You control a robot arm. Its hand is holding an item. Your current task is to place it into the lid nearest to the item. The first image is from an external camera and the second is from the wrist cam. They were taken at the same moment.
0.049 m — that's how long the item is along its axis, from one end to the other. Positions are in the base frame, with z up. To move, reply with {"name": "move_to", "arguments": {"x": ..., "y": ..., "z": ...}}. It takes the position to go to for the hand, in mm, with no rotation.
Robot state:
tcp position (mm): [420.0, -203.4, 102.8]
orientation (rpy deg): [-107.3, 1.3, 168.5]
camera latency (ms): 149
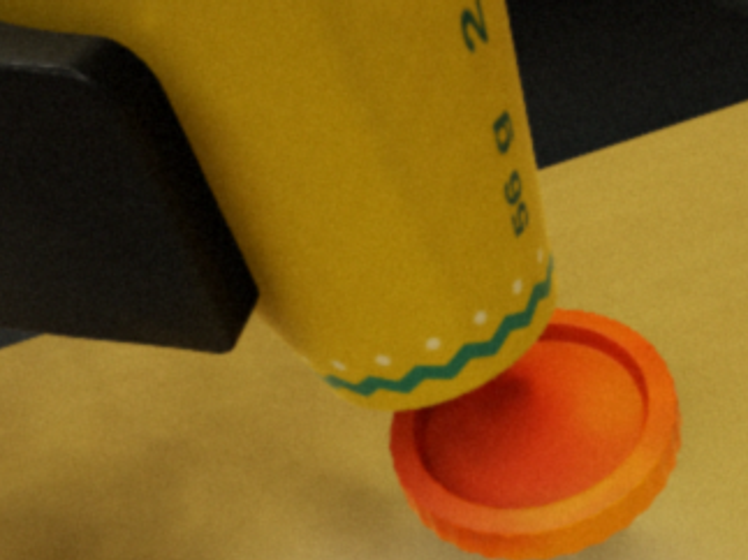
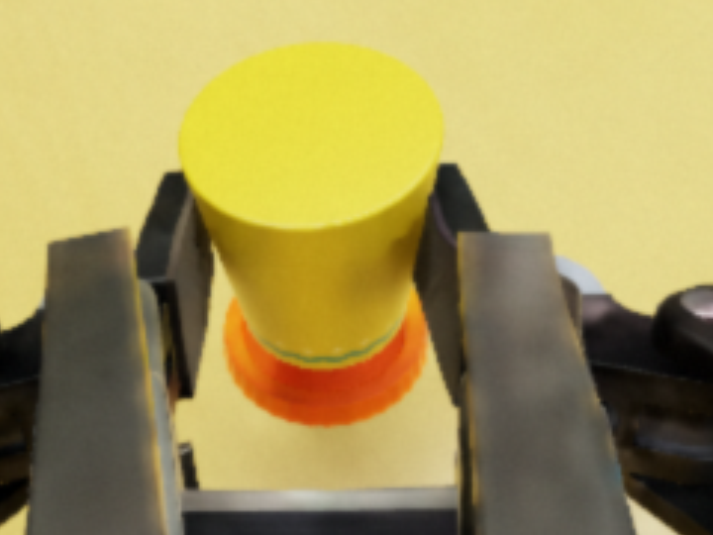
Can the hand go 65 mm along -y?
{"name": "move_to", "arguments": {"x": 420.0, "y": -268.4, "z": 102.8}}
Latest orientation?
[-107.3, 1.3, 168.5]
